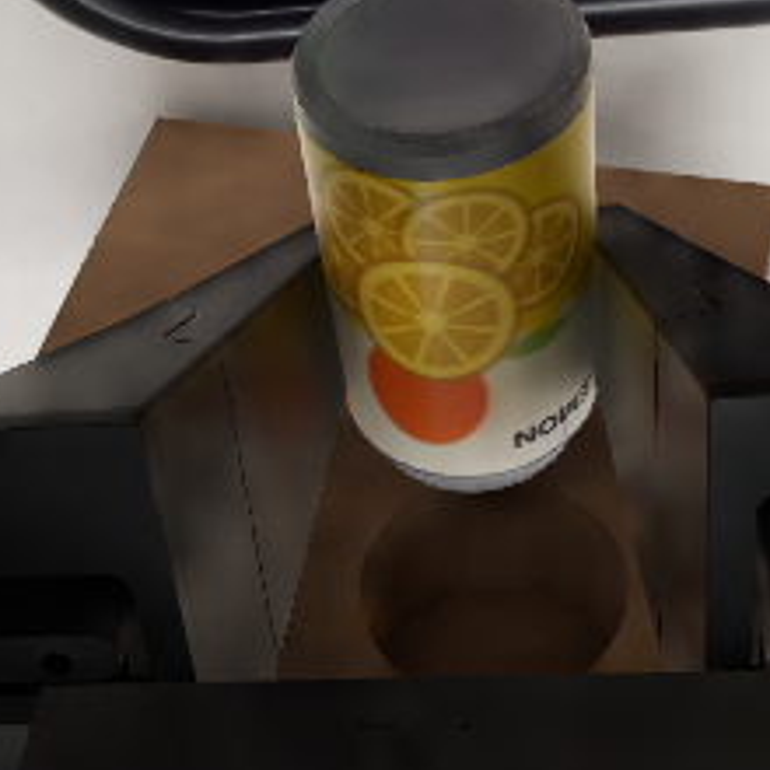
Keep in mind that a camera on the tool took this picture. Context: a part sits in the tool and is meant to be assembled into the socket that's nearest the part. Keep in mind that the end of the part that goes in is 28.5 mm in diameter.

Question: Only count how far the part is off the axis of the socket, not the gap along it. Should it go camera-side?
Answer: Yes.
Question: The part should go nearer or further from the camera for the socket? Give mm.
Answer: Nearer, 3.8 mm.
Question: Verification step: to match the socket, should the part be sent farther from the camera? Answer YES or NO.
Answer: NO
